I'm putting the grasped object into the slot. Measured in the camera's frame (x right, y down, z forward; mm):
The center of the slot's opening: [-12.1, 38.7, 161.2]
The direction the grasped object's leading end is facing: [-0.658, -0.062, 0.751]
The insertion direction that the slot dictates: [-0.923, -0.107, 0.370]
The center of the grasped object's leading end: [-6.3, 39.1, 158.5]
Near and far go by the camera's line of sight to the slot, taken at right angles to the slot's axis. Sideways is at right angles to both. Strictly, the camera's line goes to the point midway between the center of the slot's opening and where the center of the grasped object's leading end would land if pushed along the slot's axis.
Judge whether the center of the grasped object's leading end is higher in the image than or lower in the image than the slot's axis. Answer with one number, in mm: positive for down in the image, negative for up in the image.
-0.2
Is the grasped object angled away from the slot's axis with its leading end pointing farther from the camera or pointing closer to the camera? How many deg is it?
26° farther
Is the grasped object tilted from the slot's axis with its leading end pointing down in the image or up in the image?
Up
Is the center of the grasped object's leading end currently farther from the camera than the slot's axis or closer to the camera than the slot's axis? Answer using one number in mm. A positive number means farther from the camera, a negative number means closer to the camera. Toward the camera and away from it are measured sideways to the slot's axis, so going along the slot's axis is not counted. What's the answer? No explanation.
-0.4
